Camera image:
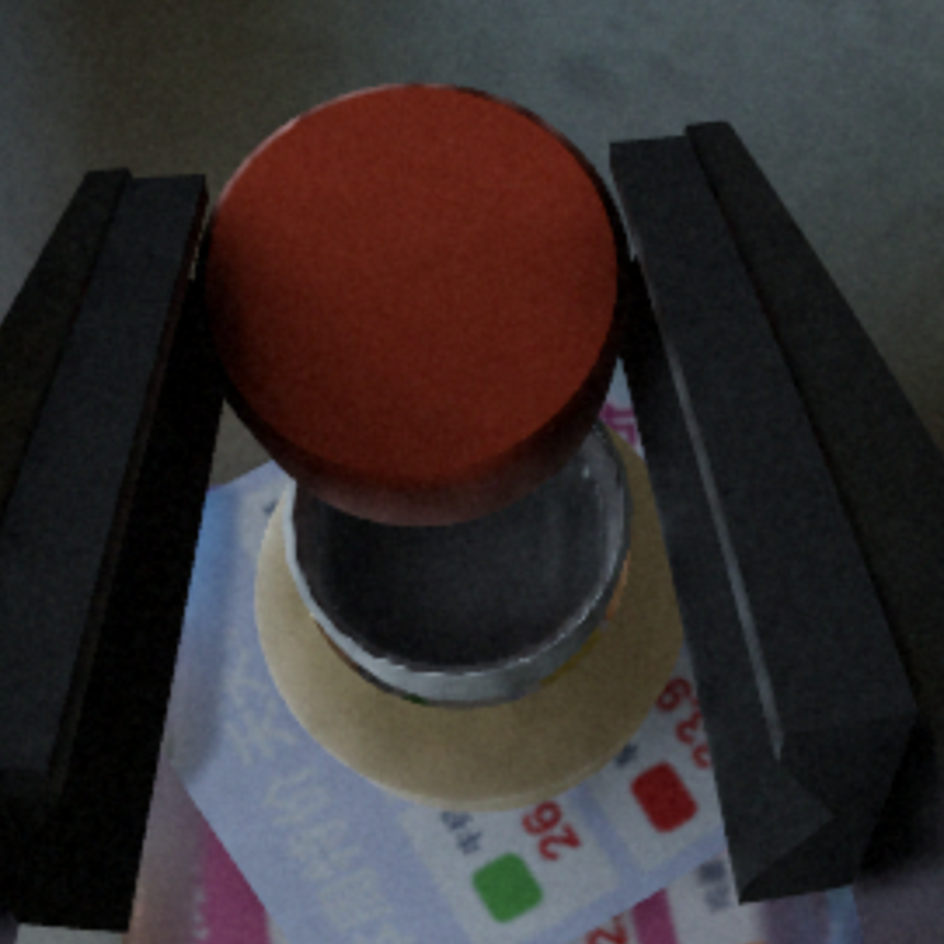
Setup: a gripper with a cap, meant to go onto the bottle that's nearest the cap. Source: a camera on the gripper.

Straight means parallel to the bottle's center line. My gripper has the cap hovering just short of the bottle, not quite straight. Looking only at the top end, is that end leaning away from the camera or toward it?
Toward the camera.
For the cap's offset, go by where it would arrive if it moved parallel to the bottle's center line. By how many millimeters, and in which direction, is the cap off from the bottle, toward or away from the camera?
18.0 mm away from the camera
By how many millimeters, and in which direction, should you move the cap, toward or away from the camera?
18.0 mm toward the camera
